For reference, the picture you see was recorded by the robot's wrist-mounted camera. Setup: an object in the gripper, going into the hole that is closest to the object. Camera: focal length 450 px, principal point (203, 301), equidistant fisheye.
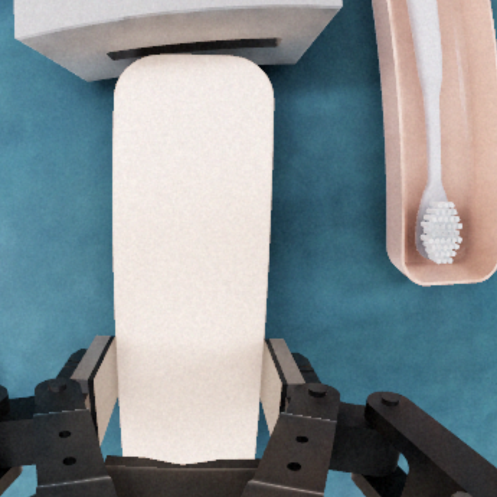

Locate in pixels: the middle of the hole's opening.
(194, 46)
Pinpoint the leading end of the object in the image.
(194, 56)
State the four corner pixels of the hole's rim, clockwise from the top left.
(105, 52), (283, 37), (278, 47), (113, 60)
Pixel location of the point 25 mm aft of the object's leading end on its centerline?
(193, 131)
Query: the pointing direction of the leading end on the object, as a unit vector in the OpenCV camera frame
[0.02, -0.96, -0.26]
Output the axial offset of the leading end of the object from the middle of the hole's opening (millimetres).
3
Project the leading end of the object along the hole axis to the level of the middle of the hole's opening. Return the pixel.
(193, 49)
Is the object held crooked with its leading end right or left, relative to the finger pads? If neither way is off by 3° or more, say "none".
none
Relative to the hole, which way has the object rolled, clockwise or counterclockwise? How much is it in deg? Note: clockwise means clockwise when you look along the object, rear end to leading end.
2.0° clockwise
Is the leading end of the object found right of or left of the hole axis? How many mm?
0 mm
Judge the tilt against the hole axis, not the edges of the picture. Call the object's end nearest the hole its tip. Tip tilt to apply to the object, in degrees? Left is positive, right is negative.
+5.4°
